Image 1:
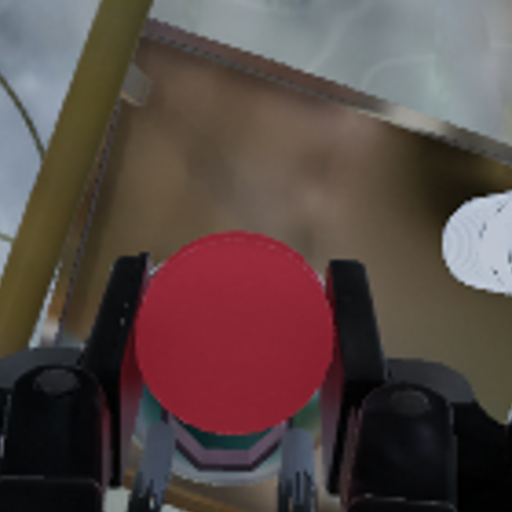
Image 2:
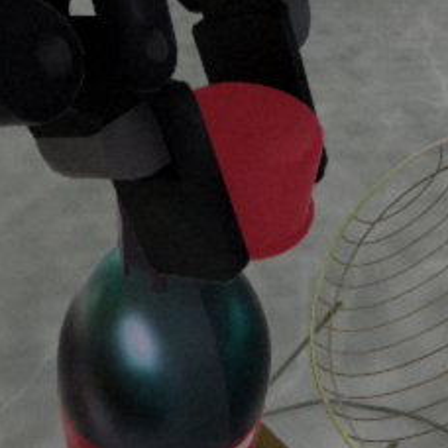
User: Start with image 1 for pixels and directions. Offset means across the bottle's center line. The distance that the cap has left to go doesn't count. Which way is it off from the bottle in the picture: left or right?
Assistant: Right
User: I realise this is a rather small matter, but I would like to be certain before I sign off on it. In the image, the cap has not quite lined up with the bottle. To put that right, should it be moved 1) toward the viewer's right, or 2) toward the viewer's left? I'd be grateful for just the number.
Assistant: 2
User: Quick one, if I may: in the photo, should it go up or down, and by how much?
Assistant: Down, 16.0 mm
